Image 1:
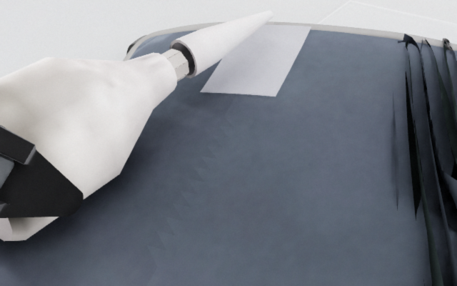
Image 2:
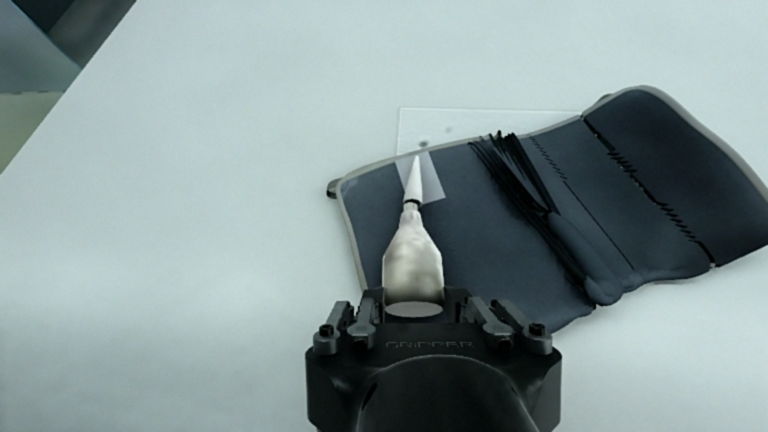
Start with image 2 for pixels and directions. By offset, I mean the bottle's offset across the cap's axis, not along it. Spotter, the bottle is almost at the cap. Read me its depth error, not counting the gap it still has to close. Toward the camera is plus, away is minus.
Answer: -1.6 mm
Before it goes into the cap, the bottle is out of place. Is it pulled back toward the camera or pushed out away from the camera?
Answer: Pushed out
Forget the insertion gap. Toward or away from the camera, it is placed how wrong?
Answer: Too far away from the camera
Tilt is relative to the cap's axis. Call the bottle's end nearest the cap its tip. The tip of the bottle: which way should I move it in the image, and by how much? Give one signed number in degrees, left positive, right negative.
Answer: -6°
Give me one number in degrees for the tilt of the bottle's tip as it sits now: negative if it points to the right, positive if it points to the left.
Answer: +6°
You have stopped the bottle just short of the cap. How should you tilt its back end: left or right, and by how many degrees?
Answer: Left, 6°
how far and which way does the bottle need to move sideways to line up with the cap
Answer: 1.6 mm right
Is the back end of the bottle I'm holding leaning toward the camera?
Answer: Yes.
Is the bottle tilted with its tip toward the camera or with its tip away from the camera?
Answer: It's tilted 2° with its tip away from the camera.
